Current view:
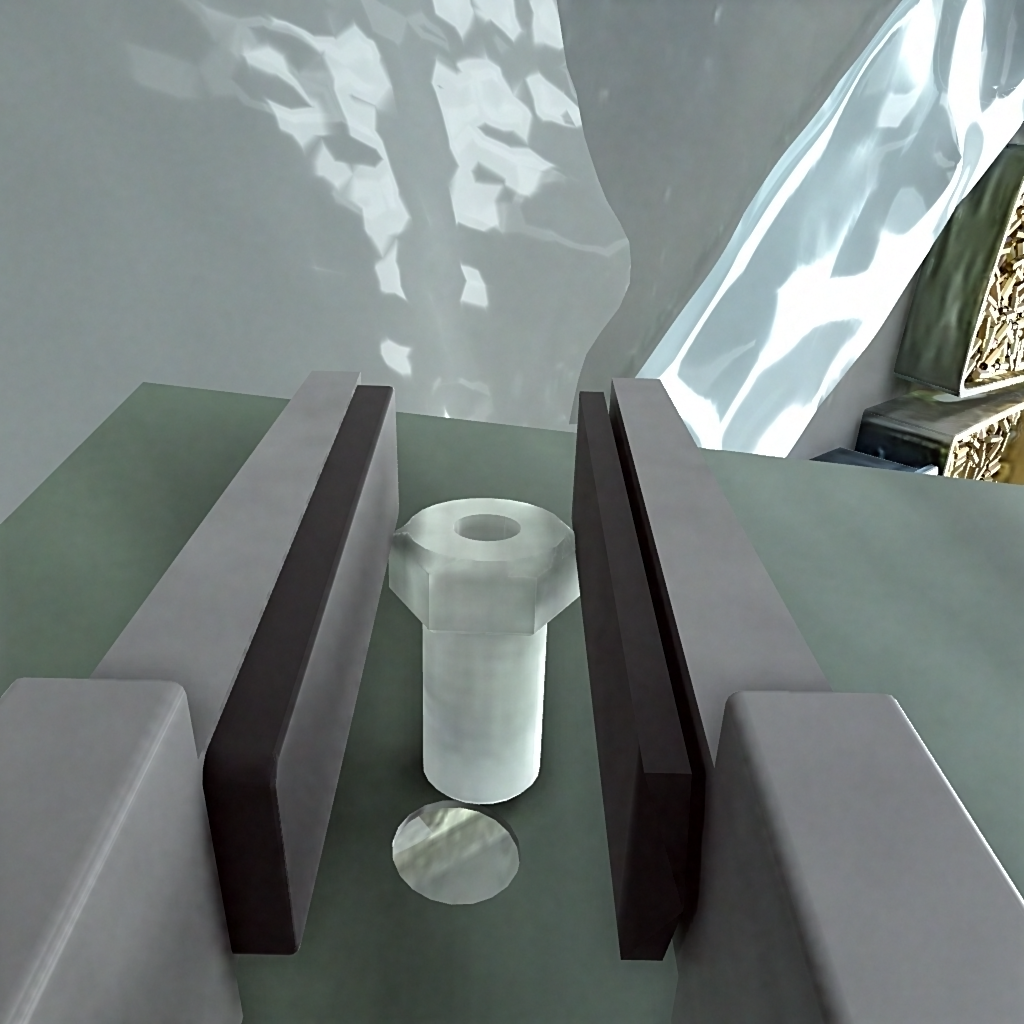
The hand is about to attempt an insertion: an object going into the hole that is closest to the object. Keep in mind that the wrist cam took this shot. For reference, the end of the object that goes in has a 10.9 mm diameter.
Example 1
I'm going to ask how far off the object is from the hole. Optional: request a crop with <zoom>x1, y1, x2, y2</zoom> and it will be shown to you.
<zoom>170, 484, 710, 1024</zoom>
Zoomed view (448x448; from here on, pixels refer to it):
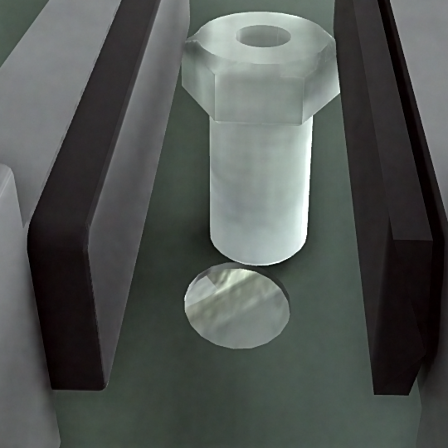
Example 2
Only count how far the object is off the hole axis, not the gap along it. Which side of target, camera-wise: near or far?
Far.
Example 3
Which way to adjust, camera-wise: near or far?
Near.
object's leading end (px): (258, 237)
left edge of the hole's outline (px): (185, 296)
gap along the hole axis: 2.0 mm
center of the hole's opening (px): (238, 303)
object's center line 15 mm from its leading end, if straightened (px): (272, 132)
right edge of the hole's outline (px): (291, 310)
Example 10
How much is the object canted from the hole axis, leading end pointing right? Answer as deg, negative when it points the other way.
5
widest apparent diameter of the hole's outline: 106 px
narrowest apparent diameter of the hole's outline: 86 px
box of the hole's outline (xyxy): [184, 262, 290, 349]
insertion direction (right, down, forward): [-0.12, 0.86, 0.49]
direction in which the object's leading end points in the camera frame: [-0.03, 0.92, 0.38]
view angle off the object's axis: 52°
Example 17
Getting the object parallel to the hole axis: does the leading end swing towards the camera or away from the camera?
away
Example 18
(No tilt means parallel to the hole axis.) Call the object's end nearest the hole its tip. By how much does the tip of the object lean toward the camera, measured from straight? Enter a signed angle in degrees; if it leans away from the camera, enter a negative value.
7°
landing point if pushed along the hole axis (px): (256, 249)
